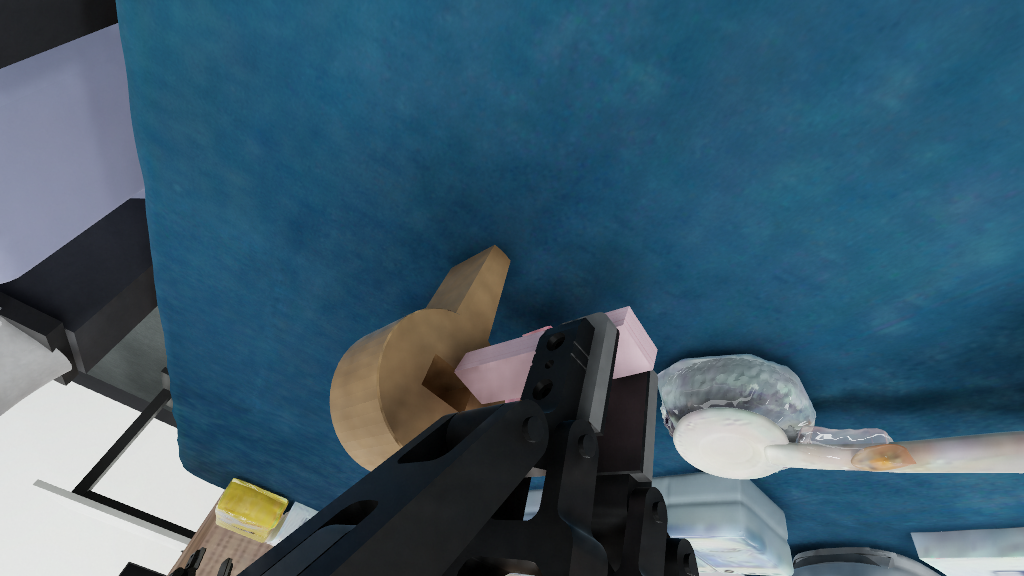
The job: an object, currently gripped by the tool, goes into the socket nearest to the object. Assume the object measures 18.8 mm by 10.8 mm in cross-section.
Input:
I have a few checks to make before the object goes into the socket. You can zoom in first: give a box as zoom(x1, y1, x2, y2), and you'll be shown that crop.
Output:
zoom(400, 300, 570, 470)
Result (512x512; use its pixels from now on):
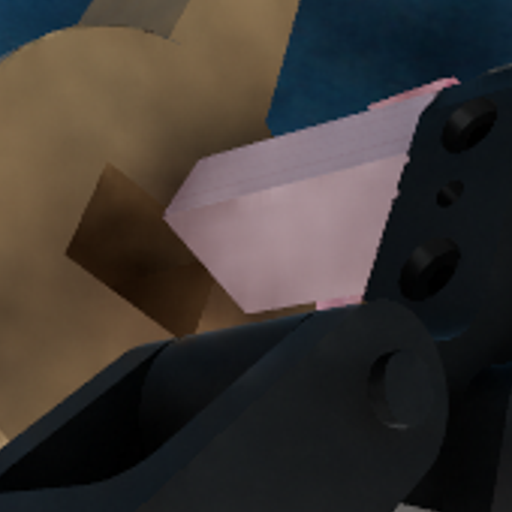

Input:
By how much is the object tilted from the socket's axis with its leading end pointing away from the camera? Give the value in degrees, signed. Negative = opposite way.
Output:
0

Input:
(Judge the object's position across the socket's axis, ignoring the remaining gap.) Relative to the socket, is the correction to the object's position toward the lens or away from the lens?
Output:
Toward the lens

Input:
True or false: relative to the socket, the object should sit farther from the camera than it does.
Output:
False

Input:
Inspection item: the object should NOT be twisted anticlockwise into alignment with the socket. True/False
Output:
False
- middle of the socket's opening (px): (148, 254)
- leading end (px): (222, 236)
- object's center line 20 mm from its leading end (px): (329, 211)
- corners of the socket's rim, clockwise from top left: (107, 160), (224, 253), (189, 347), (64, 254)
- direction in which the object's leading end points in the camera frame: [-0.73, 0.28, 0.62]
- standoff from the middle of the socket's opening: 3 mm
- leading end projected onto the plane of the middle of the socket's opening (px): (209, 240)
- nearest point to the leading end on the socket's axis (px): (162, 250)
